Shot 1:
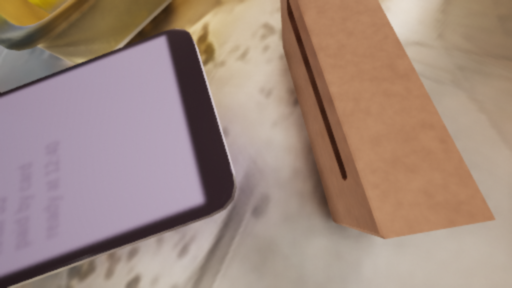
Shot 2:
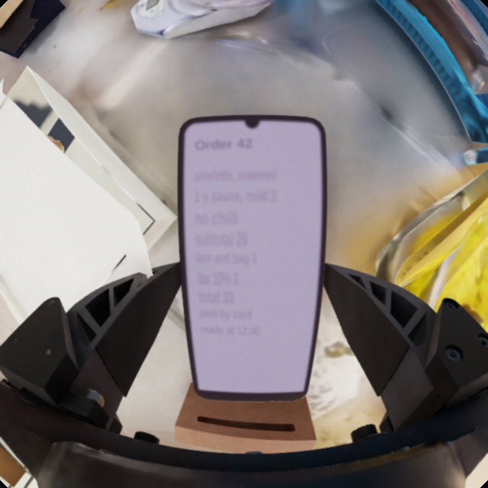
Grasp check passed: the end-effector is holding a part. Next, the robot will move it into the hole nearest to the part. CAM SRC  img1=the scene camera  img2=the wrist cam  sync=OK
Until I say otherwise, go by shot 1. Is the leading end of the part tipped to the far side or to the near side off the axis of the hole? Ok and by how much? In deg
Far side, 6°
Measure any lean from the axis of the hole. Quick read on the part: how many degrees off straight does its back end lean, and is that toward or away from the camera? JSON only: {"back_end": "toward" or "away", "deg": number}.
{"back_end": "toward", "deg": 6}
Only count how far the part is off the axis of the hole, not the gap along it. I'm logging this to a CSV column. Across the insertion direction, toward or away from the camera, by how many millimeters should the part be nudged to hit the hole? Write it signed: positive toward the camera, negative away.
-6.0
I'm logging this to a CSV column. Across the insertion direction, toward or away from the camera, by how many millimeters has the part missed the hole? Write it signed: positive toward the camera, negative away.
6.0
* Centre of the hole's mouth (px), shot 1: (310, 77)
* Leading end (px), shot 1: (212, 100)
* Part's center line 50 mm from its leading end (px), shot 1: (81, 149)
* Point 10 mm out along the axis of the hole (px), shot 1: (283, 84)
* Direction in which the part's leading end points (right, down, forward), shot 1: [0.94, -0.34, -0.02]
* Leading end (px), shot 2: (250, 399)
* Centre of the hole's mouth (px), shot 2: (246, 424)
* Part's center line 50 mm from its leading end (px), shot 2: (251, 339)
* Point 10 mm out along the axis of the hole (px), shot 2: (248, 417)
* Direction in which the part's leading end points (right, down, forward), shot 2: [0.00, 0.99, 0.15]
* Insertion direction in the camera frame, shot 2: [-0.14, 0.98, 0.13]
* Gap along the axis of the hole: 35.8 mm
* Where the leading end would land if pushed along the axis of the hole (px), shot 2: (243, 429)
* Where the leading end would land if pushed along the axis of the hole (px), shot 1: (314, 74)
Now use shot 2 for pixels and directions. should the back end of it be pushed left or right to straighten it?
right
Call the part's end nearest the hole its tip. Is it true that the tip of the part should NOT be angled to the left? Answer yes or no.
no
